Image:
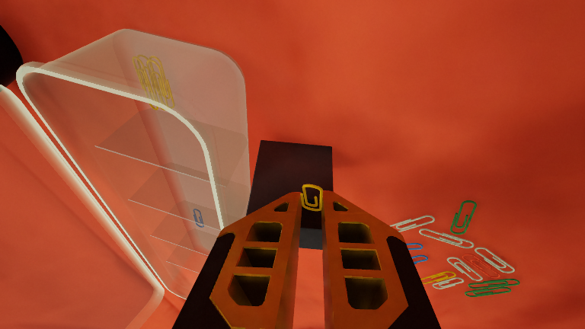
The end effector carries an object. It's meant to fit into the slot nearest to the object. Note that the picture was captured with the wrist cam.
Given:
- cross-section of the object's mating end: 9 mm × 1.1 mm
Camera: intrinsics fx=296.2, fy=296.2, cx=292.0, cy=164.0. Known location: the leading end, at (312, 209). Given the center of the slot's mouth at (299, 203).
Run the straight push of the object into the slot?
Not yet. Swing the object's rear end 5.0° to the right and 19.2° further from the camera, pivoting on its leading end. Turn it 9.4° anticlockwise, as seen from its rear end. Move the object 6.3 mm to the left and 5.7 mm further from the camera. Then guide it straight in.
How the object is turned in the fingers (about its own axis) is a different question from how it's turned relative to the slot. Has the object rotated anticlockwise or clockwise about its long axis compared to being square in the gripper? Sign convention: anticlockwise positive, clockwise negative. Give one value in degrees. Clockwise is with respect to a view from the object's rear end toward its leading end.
-10.1
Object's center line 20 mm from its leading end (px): (310, 197)
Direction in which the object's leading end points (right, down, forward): [0.08, 0.39, 0.92]
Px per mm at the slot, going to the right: 2.1
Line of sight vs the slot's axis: 33.7°
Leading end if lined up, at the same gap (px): (300, 197)
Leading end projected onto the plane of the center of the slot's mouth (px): (310, 215)
